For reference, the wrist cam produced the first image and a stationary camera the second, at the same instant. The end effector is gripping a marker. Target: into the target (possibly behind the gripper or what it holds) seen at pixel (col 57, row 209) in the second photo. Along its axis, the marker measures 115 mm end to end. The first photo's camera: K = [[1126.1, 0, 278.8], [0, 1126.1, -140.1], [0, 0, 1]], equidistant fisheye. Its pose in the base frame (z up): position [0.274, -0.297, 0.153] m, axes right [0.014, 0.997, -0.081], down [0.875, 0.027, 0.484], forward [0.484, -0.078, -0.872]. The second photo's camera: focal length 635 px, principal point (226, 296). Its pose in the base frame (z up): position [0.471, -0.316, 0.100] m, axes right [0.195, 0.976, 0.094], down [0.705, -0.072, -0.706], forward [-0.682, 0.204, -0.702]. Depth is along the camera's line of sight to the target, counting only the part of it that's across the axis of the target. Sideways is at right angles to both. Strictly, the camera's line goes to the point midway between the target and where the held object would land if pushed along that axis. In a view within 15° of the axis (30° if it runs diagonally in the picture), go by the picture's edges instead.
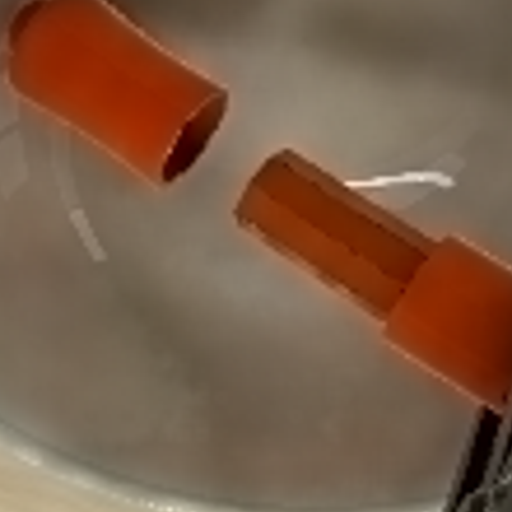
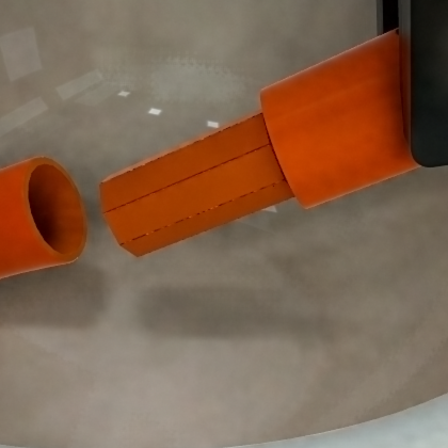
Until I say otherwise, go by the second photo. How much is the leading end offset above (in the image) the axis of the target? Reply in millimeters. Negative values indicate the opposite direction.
-3.7
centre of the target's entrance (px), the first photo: (193, 139)
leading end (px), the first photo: (263, 186)
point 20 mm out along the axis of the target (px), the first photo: (308, 215)
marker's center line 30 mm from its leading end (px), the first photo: (436, 298)
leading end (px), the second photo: (124, 216)
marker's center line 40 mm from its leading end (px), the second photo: (374, 113)
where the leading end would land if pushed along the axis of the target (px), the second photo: (60, 232)
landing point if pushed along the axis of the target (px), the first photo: (199, 143)
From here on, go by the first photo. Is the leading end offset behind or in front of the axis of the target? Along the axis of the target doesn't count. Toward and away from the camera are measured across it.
behind
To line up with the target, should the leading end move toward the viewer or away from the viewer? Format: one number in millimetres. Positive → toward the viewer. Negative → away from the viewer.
3.8
